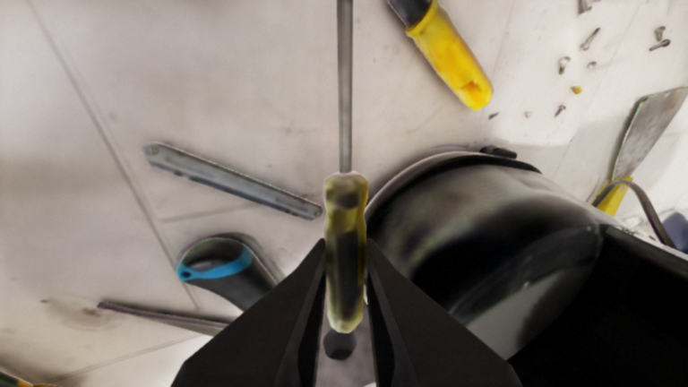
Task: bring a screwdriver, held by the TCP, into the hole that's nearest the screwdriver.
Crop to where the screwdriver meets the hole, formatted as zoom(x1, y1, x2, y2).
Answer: zoom(260, 167, 480, 387)
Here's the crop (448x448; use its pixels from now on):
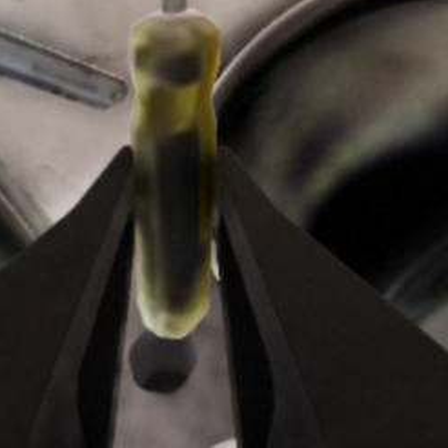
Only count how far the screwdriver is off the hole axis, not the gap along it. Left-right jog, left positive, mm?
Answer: 4 mm
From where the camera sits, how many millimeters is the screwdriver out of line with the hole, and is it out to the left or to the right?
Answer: 4 mm, to the right
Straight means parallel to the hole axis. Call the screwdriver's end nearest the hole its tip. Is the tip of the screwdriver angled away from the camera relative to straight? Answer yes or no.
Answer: no
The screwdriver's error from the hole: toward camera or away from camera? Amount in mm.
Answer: Toward camera, 11 mm.
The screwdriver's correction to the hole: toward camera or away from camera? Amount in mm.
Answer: Away from camera, 11 mm.
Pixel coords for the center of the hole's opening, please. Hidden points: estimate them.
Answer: (162, 356)
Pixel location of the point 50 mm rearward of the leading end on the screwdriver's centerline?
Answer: (172, 171)
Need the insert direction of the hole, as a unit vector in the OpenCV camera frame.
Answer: [0.02, 0.86, 0.51]
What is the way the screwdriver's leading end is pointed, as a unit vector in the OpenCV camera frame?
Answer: [0.00, 0.92, 0.38]
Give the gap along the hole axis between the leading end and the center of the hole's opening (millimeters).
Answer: 40 mm
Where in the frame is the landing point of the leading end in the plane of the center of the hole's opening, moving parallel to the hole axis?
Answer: (175, 390)
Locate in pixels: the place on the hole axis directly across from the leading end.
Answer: (159, 284)
